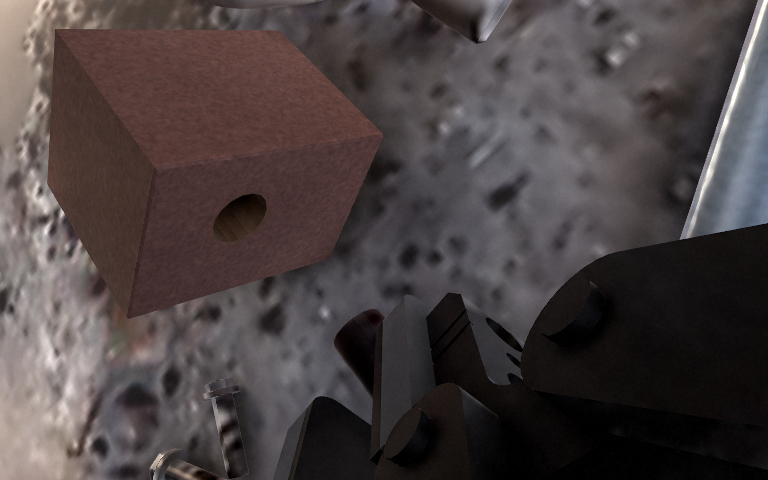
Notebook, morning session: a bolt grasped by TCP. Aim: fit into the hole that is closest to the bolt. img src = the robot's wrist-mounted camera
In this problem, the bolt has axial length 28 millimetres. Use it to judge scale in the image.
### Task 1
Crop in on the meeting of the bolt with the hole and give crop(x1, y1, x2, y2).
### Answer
crop(150, 140, 430, 420)
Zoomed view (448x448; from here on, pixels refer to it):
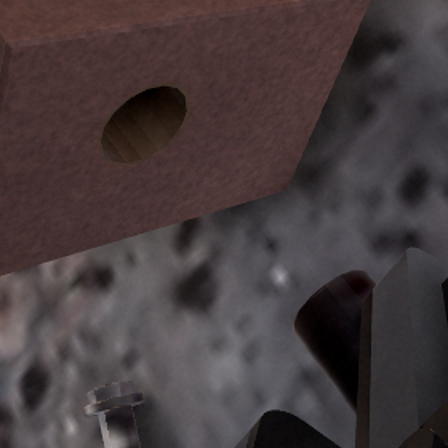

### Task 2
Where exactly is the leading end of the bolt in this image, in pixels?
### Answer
(329, 300)

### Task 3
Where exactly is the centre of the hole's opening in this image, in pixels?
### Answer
(144, 125)

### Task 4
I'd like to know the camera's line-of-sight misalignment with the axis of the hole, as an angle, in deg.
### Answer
55°

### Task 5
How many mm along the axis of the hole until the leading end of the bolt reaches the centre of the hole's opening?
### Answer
29 mm

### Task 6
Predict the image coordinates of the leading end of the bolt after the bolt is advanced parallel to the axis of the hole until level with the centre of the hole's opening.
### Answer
(187, 121)

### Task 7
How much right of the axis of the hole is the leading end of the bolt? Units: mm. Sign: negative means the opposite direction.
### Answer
4

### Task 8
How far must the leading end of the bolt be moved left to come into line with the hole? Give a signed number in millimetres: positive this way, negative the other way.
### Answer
4

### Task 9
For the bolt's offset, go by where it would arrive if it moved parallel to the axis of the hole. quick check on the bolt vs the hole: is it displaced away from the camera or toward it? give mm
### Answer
away from the camera, 5 mm

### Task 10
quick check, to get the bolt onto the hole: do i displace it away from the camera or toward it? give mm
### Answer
toward the camera, 5 mm
